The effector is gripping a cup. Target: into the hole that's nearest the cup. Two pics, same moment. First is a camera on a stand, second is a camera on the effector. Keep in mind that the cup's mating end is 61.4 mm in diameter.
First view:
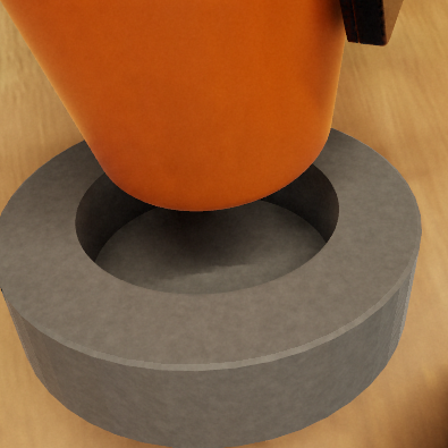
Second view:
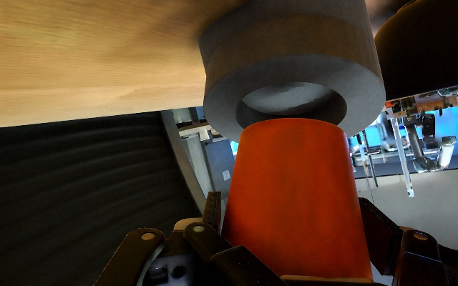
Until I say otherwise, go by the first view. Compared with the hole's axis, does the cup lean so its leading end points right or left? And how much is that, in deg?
6° right
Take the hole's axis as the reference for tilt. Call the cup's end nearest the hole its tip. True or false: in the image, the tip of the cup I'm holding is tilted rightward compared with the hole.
True
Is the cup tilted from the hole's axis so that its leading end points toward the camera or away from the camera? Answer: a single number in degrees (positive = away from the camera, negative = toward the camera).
10
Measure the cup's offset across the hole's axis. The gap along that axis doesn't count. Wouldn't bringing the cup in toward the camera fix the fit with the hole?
Yes
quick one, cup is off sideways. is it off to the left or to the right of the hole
to the right
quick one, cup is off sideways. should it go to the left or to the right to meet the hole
to the left
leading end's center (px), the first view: [214, 134]
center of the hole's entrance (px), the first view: [207, 203]
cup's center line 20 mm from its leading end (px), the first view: [201, 64]
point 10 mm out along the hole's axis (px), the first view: [204, 169]
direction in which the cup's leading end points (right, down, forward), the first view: [0.12, 0.66, 0.74]
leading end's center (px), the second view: [291, 132]
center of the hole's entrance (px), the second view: [288, 116]
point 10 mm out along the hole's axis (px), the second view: [289, 130]
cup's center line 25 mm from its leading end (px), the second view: [290, 177]
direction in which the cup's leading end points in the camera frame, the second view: [0.07, -0.97, 0.24]
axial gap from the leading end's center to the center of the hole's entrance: 15 mm
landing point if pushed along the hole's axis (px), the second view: [290, 109]
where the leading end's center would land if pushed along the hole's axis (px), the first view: [218, 186]
